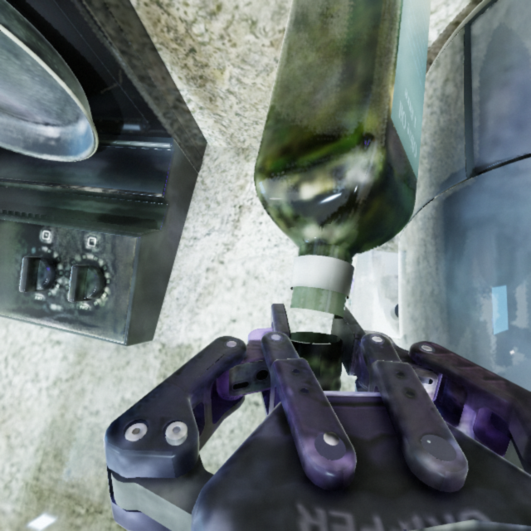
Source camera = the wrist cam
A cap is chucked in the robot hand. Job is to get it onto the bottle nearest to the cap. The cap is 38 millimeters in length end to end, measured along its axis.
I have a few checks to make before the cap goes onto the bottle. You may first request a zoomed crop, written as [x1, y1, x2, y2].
[270, 270, 370, 370]
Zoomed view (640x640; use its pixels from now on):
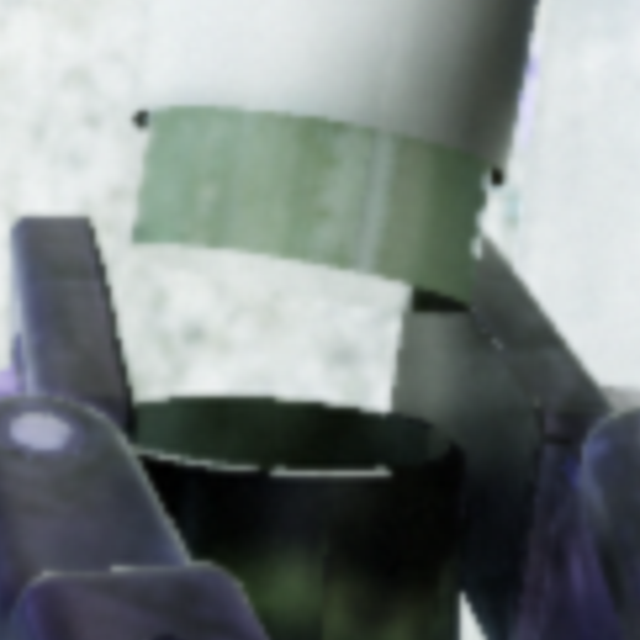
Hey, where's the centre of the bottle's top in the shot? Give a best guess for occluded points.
(296, 280)
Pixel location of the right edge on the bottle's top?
(471, 311)
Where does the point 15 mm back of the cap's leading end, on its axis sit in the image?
(266, 616)
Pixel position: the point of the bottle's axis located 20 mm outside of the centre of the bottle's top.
(257, 535)
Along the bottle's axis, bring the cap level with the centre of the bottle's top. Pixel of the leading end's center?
(293, 287)
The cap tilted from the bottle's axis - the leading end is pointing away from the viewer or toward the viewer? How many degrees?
toward, 13°
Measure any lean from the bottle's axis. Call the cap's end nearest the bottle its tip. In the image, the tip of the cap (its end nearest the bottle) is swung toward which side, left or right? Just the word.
left
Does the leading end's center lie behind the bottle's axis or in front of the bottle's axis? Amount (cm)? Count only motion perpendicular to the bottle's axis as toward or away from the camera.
Can't tell exactly from this view: probably between 0.80 cm in front and 1.00 cm behind. A closer look or another angle would help.
